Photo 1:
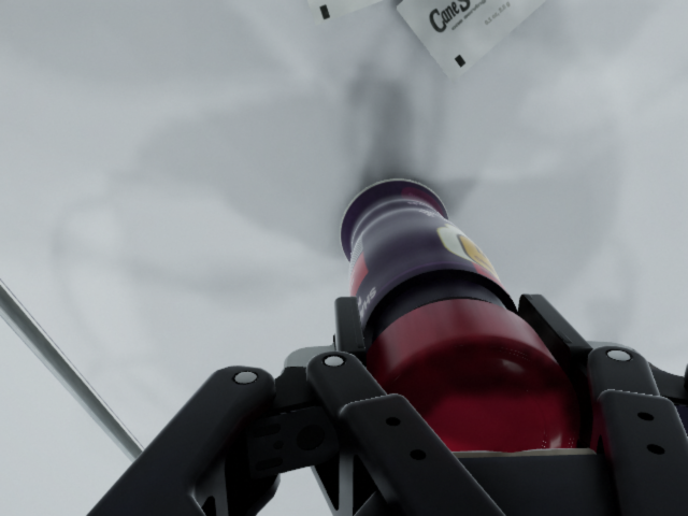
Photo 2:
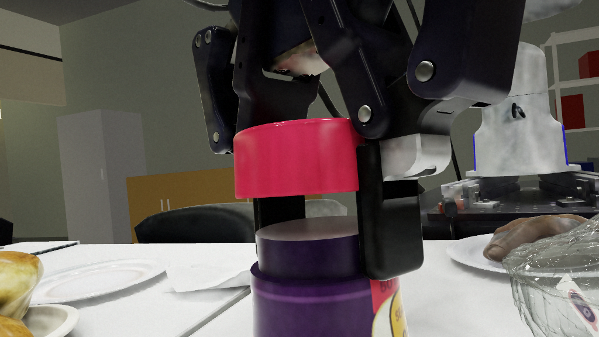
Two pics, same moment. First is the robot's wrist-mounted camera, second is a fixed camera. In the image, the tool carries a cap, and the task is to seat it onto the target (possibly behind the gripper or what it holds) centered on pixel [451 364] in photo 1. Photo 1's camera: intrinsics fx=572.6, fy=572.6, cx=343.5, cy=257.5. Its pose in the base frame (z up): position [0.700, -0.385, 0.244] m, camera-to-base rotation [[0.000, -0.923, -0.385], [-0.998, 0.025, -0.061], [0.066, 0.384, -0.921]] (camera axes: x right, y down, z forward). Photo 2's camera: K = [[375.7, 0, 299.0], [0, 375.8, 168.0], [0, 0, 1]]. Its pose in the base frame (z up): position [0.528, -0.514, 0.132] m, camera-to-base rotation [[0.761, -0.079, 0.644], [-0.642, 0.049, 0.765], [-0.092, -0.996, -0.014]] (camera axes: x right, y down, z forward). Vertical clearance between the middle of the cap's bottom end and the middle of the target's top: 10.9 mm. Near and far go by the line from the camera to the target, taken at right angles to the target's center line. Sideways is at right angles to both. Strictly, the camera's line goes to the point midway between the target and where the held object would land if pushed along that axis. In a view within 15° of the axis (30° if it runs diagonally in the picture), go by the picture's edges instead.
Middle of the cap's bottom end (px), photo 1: (453, 388)
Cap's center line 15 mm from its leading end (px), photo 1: (467, 422)
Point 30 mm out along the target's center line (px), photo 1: (482, 436)
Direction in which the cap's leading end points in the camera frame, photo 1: [-0.03, -0.32, 0.95]
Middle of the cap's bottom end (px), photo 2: (312, 193)
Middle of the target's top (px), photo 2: (319, 226)
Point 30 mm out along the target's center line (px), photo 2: (311, 135)
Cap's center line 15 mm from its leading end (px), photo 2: (309, 148)
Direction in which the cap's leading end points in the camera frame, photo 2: [0.07, 1.00, -0.06]
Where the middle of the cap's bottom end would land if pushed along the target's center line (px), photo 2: (315, 225)
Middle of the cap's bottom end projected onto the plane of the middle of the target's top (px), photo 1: (444, 364)
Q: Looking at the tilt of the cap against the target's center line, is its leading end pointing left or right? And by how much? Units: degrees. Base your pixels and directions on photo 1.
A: 1° right
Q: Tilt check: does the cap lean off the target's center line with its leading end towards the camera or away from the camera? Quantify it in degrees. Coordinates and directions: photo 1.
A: 4° away
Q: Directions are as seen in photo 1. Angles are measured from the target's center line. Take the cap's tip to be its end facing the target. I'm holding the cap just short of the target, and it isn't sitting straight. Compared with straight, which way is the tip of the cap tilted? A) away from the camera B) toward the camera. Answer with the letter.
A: A
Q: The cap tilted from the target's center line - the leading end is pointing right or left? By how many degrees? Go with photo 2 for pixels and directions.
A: 1° left
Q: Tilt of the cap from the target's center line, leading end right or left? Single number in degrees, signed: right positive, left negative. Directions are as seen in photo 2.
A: -1
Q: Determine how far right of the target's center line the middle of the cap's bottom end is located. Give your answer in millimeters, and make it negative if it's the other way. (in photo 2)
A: -1
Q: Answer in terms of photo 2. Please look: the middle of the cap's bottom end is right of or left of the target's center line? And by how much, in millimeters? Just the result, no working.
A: 1 mm left
